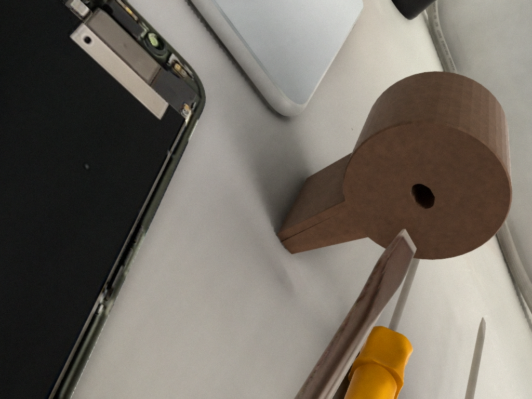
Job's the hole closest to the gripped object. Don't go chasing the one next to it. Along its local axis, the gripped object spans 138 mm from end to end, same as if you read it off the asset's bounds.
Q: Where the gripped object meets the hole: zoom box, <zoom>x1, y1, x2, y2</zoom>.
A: <zoom>270, 100, 500, 330</zoom>
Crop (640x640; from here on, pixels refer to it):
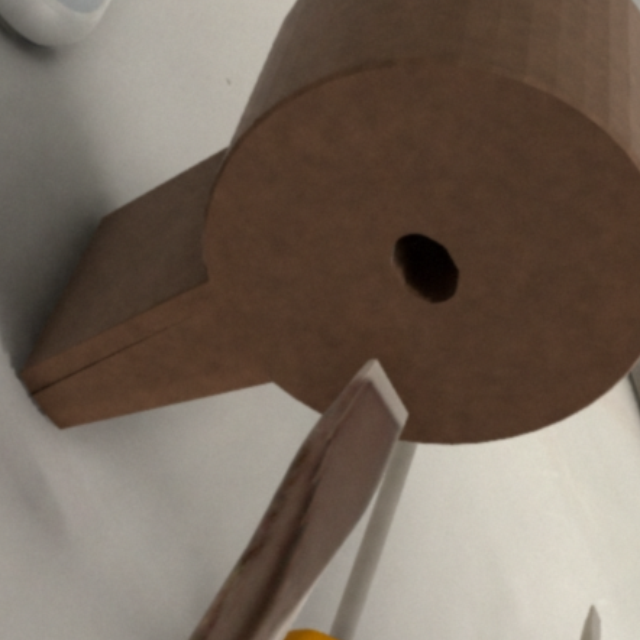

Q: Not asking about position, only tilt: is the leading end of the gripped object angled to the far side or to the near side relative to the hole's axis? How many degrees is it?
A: near side, 8°

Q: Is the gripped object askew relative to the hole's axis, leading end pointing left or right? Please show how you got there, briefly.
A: Leading end at [388, 387]
20 mm back along its center line: [283, 561]
If it were straight, that would be at [355, 557]
The difference has a component of 70.7 px left
At about 14.62 px/mm, that's 70.7 / 14.62 = 4.8 mm
Its rear end leans asin(4.8 / 20) = 14° that way, so its leading end points right
Answer: right

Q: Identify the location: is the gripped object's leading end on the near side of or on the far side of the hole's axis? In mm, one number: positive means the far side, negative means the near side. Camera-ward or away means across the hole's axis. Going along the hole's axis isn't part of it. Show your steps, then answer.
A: Leading end at [388, 387], hole at [424, 268]
Gap along the axis ≈ 27.4 mm
Pushed straight in, it lands at [422, 215]
Its miss has a component of 51.7 px to the near side
Scale that way ≈ 8.97 px/mm
Offset = 51.7 / 8.97 = 5.8 mm
Answer: -5.8
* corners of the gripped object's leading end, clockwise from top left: [366, 358], [377, 357], [411, 415], [400, 416]
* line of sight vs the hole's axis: 32°
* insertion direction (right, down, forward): [0.33, -0.53, 0.78]
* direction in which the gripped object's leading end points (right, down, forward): [0.54, -0.58, 0.61]
